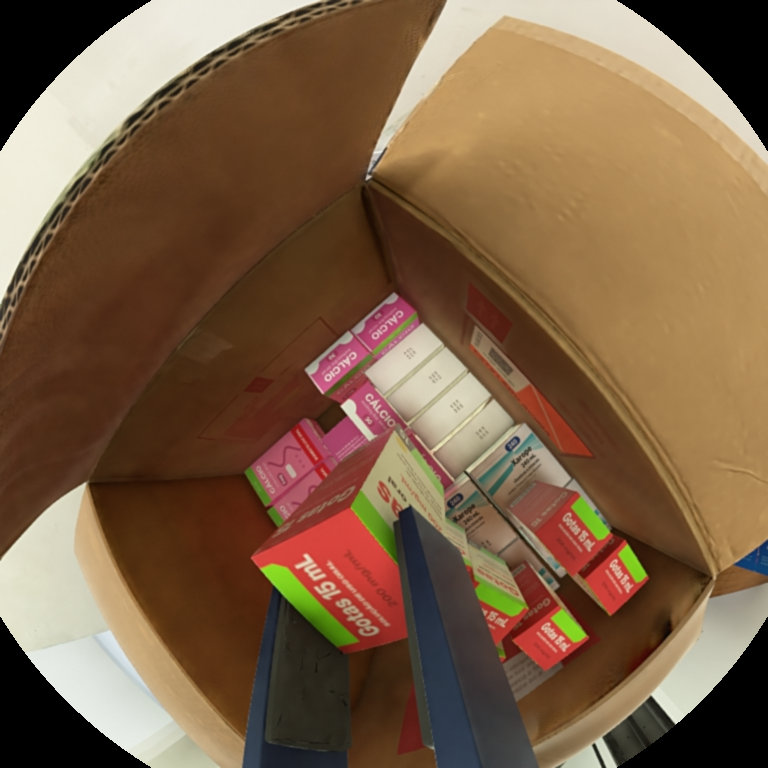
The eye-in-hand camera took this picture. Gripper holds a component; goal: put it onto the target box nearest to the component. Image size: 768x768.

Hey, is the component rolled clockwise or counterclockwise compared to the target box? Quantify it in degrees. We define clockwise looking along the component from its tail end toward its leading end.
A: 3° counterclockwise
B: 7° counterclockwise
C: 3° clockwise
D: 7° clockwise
D

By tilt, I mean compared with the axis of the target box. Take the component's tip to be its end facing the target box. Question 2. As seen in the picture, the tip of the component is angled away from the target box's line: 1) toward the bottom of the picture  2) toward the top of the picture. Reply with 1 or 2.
2

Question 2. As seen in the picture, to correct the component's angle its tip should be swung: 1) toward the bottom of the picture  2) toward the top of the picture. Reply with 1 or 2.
1

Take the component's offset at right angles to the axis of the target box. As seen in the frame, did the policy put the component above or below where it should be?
Above

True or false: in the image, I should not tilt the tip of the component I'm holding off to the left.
True

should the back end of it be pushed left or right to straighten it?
left

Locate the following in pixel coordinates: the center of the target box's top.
(417, 471)

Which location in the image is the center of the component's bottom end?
(393, 472)

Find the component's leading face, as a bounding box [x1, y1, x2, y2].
[343, 421, 443, 518]

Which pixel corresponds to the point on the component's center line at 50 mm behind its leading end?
(374, 523)

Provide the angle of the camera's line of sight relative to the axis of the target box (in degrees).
6°

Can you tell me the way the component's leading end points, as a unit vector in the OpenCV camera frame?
[0.15, -0.07, 0.99]

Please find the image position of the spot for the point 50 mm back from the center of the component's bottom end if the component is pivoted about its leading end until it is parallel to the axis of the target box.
(366, 481)

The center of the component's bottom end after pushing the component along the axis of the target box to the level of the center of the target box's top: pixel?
(416, 464)

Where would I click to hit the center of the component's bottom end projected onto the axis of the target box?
(395, 484)

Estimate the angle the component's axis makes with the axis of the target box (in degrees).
17°
